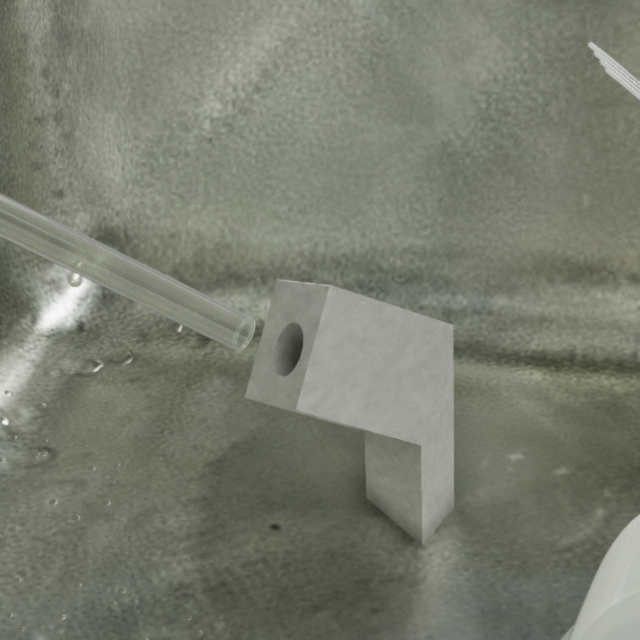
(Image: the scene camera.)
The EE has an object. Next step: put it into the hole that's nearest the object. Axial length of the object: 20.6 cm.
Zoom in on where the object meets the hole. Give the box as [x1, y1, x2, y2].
[120, 270, 390, 540]
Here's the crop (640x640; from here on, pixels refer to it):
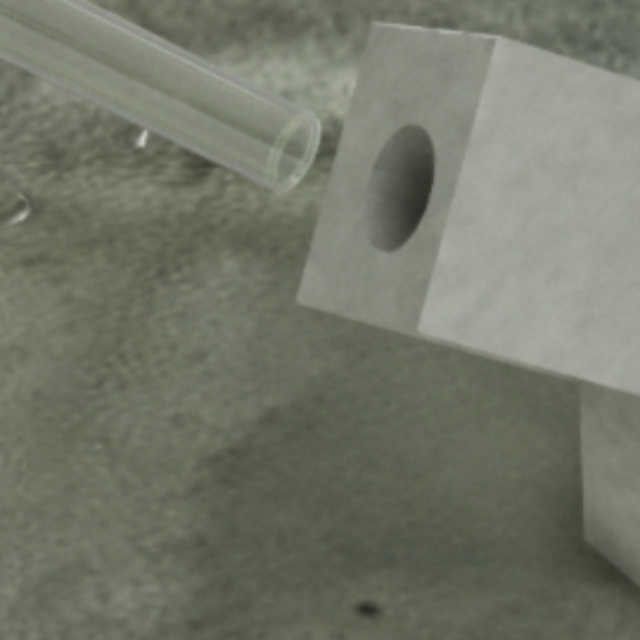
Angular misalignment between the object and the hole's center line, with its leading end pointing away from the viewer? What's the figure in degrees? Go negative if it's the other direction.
-3
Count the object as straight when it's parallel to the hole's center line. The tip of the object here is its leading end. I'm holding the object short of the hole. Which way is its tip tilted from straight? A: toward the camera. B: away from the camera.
A
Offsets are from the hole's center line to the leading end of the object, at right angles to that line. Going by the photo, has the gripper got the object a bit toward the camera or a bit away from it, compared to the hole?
A bit toward the camera, 5.0 mm.
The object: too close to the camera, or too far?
Too close
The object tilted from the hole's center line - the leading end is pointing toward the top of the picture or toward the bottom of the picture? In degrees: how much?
Down, 8°
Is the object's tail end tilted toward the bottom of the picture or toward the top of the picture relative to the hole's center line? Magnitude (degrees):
Up, 8°
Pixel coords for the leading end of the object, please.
(297, 154)
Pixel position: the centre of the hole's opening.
(399, 188)
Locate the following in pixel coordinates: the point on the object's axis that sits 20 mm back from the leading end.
(151, 82)
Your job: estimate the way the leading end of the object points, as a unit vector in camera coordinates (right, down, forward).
[0.80, 0.40, 0.44]
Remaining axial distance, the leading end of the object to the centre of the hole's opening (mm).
16.8 mm
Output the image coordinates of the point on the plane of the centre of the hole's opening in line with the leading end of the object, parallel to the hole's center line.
(419, 191)
